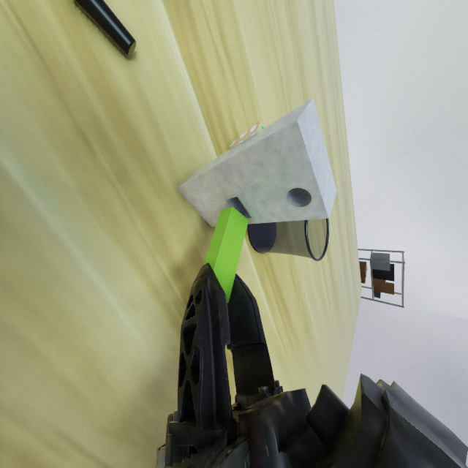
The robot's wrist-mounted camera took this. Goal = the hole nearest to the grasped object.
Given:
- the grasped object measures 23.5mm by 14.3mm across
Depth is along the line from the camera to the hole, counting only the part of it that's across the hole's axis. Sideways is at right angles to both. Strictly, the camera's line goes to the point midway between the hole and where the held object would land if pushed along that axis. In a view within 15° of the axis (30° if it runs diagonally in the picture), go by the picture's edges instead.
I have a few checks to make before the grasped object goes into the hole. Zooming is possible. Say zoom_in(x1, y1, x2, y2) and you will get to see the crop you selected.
zoom_in(130, 150, 280, 300)
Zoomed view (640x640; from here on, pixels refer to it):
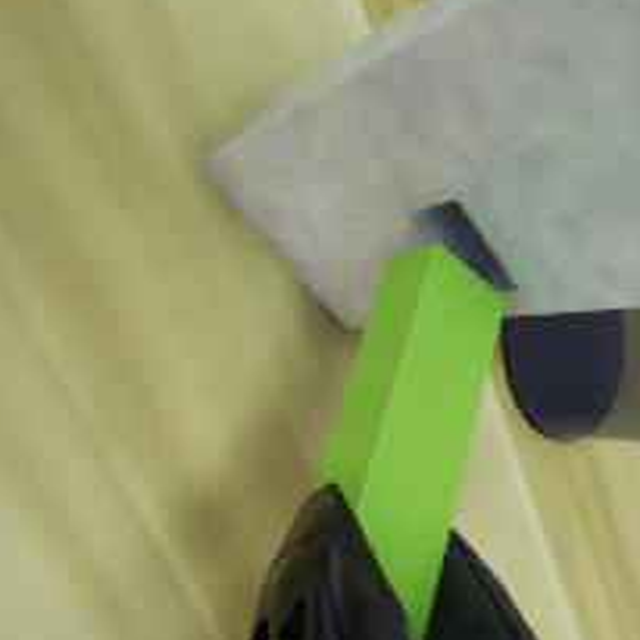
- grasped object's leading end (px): (449, 276)
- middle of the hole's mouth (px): (462, 251)
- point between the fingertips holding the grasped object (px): (382, 505)
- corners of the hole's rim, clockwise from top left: (405, 213), (456, 199), (519, 290), (467, 295)
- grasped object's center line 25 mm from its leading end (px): (418, 383)
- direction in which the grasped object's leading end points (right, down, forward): [0.24, -0.91, 0.35]
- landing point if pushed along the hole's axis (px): (458, 263)

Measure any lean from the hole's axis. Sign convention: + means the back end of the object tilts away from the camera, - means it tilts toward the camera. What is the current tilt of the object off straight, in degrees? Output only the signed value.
+5

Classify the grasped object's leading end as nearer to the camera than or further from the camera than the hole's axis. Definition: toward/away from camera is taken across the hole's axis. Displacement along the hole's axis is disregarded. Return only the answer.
further

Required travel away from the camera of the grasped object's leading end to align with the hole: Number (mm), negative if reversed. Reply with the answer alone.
-4.4
